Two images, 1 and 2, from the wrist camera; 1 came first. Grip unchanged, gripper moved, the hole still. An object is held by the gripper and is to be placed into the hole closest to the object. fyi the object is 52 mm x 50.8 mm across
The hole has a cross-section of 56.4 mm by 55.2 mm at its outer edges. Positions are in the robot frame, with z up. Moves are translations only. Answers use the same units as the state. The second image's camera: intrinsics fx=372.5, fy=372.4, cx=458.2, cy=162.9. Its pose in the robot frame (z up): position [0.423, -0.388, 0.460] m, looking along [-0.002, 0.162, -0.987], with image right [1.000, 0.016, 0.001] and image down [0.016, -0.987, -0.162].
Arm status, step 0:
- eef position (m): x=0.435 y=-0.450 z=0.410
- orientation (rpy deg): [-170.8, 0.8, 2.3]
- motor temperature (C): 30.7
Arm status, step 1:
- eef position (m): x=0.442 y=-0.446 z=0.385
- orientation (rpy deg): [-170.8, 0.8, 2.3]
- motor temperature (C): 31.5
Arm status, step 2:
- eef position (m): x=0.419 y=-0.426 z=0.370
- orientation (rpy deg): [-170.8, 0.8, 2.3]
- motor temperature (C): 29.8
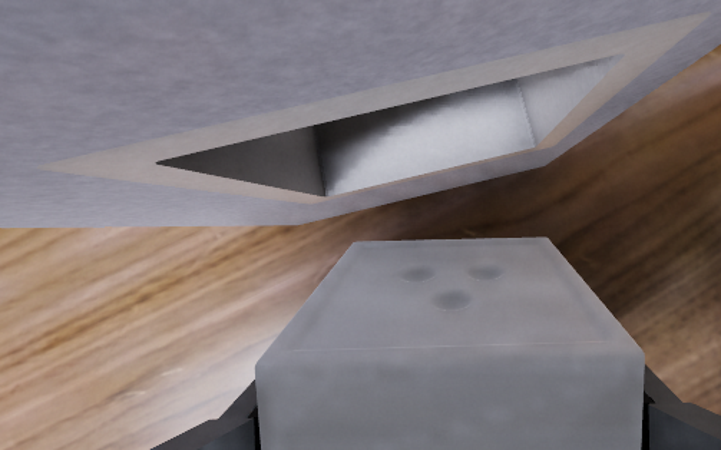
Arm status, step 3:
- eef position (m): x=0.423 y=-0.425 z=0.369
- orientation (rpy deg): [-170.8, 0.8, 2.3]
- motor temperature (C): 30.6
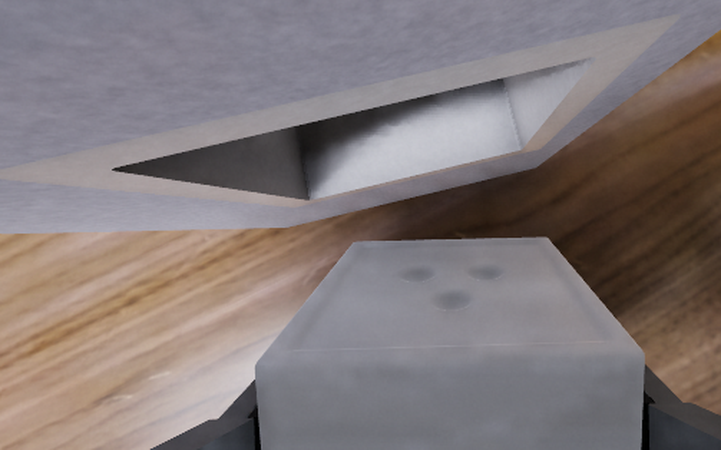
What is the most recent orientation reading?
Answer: [-170.8, 0.8, 2.3]
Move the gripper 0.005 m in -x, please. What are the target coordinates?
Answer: x=0.418 y=-0.425 z=0.369
